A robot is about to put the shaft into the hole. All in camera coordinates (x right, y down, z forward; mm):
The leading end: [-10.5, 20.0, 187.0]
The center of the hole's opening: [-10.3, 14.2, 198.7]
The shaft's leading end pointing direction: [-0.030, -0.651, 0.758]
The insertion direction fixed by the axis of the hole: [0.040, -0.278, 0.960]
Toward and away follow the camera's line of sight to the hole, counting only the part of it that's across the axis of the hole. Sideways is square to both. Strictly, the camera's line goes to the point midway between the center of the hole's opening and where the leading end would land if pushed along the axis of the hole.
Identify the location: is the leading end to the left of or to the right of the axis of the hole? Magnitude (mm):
0.9 mm right

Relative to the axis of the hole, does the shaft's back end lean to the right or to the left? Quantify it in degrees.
9° right

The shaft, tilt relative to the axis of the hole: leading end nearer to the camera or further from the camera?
nearer

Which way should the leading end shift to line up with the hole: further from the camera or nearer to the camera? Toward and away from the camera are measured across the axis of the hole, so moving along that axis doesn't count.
nearer
